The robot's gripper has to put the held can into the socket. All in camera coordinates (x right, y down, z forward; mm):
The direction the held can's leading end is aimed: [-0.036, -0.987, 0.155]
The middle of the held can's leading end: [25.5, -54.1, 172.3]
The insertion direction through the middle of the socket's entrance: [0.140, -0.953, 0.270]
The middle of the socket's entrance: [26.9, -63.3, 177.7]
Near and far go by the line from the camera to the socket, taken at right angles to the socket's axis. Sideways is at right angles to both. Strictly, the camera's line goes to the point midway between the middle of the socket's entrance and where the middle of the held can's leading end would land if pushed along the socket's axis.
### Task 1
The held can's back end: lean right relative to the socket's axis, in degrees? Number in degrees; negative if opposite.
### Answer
9

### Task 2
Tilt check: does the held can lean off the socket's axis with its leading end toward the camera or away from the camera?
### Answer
toward

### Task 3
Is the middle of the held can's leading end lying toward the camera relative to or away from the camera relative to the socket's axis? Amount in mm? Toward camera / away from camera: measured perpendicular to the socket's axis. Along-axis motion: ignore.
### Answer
3 mm toward
